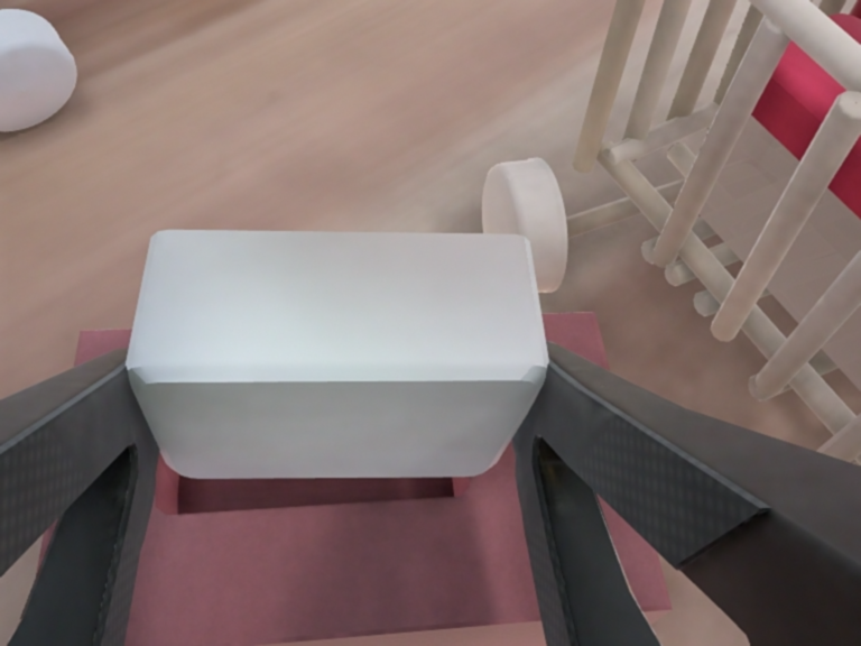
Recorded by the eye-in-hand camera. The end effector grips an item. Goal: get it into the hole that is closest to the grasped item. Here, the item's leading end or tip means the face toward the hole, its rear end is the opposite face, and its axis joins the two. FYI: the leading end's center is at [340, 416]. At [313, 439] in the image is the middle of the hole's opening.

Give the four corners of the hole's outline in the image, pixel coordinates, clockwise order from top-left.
[163, 386], [454, 373], [471, 495], [149, 516]
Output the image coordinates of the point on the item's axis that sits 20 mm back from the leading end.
[338, 348]
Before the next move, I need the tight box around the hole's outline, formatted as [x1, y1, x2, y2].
[149, 373, 471, 516]
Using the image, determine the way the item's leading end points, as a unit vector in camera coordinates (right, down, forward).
[-0.08, 0.56, 0.82]
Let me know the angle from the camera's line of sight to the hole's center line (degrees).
25
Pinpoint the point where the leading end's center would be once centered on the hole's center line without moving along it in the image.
[309, 405]
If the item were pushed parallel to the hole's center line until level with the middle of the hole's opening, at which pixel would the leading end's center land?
[341, 449]
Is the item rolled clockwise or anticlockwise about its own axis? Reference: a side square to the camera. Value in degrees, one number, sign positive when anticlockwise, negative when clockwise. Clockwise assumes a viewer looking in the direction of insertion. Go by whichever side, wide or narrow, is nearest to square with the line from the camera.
-3
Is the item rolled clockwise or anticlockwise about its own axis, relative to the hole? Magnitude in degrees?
3 degrees clockwise
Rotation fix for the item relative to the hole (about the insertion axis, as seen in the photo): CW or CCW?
CCW
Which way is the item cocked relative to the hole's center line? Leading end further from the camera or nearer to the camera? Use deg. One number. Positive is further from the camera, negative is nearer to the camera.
-1
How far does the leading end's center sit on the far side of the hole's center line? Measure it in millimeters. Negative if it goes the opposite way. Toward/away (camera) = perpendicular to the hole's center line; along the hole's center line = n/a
-2.4
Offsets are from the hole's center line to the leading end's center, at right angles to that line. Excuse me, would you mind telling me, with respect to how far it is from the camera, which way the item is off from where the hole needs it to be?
Too near the camera
